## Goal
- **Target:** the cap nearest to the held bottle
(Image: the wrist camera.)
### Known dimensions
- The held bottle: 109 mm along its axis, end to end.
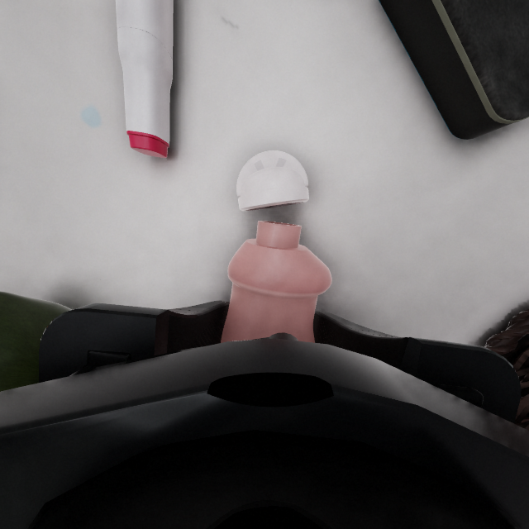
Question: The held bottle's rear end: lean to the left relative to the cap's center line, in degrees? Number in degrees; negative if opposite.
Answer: 14
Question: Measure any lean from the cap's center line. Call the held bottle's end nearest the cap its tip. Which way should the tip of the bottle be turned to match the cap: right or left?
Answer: Left
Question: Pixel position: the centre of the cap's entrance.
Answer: x=273, y=206
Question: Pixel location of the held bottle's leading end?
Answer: x=279, y=223
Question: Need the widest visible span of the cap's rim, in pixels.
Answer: 59
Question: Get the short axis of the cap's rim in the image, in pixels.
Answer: 2
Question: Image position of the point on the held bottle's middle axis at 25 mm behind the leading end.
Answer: x=272, y=277
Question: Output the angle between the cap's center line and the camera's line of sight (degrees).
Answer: 88
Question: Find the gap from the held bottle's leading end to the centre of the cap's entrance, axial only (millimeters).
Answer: 7.2
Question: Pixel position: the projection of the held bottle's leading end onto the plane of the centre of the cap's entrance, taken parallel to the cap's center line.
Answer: x=277, y=206
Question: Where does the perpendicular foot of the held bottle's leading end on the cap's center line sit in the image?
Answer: x=275, y=224
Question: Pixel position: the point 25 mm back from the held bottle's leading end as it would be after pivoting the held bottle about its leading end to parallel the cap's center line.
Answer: x=285, y=277
